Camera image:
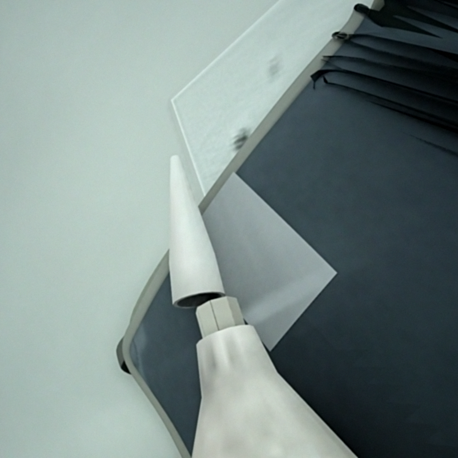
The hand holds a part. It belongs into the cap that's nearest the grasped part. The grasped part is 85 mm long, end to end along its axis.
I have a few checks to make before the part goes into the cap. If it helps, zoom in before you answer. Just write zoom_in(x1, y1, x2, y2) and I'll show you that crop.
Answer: zoom_in(70, 198, 330, 458)
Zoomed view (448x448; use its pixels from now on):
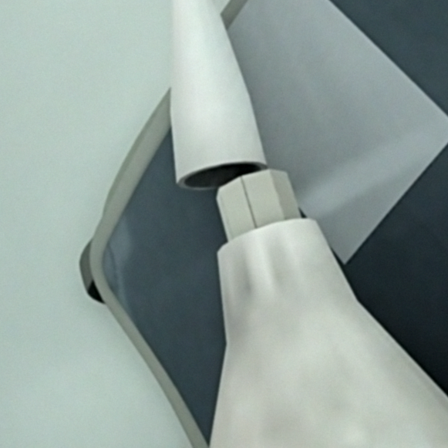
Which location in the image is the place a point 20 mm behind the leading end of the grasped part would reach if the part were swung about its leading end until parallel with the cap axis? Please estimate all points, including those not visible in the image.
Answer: (276, 318)
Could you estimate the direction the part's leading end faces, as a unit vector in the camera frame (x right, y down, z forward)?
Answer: [-0.29, -0.84, 0.47]
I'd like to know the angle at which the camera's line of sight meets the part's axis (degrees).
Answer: 72
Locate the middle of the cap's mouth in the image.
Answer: (222, 176)
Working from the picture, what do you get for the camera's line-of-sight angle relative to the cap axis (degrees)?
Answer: 76
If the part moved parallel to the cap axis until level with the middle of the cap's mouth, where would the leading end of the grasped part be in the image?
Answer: (246, 158)
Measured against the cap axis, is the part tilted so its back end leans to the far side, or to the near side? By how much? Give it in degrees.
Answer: 5 deg to the near side
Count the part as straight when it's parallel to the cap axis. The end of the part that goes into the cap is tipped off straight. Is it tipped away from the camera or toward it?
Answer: away
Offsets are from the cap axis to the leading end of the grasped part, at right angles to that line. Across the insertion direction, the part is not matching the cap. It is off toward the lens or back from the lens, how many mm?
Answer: Toward the lens, 8.4 mm.
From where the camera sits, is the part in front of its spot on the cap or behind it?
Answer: in front
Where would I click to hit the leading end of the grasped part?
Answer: (251, 185)
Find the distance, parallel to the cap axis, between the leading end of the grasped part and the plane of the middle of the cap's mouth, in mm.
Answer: 4.5 mm
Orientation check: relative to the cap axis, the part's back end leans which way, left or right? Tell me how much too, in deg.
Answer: 6 deg right
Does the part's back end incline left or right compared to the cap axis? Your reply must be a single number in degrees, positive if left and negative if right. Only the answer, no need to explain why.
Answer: -6
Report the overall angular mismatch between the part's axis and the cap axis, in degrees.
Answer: 8
